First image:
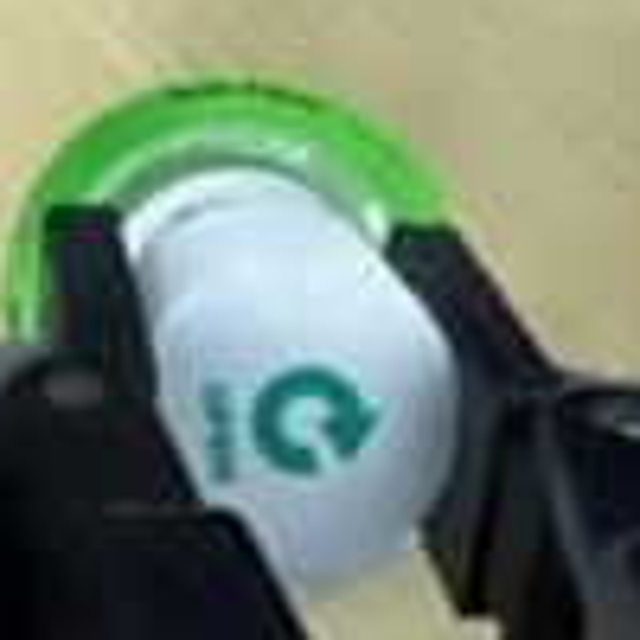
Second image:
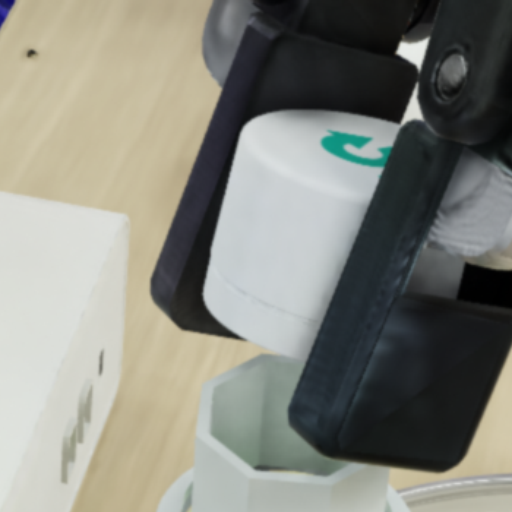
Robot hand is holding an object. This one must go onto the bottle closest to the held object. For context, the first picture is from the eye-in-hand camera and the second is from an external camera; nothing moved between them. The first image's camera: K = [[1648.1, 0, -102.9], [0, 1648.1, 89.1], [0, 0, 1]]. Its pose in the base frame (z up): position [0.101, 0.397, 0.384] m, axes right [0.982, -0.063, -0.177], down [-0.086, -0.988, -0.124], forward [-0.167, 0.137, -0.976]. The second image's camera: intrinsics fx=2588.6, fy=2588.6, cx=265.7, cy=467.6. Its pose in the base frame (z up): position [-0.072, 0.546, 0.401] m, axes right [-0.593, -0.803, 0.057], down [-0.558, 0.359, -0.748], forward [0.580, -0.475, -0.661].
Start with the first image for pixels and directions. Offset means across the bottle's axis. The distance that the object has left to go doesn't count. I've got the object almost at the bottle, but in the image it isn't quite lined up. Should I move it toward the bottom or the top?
top
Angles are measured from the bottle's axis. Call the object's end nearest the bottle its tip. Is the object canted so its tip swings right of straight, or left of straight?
Left
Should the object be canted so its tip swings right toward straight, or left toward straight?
Right
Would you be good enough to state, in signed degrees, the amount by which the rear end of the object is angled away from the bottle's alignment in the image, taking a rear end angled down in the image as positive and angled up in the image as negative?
+16°
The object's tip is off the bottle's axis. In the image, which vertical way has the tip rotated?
Up
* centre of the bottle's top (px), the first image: (244, 310)
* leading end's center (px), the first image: (251, 348)
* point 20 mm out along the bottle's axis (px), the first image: (250, 311)
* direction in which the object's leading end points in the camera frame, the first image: [0.03, -0.15, 0.99]
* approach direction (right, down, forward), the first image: [0.18, 0.12, 0.98]
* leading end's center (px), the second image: (328, 320)
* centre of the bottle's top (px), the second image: (296, 416)
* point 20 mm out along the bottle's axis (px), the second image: (307, 281)
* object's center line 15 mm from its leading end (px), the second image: (357, 200)
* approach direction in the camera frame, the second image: [-0.06, 0.75, 0.66]
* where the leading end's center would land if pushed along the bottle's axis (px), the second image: (320, 405)
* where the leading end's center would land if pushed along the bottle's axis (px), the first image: (247, 344)
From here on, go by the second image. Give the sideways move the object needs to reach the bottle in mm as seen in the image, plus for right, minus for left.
-2.8 mm
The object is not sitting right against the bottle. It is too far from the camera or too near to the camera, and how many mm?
Too far from the camera, by 2.3 mm.
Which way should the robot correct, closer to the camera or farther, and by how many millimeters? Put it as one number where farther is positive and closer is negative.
-2.3 mm
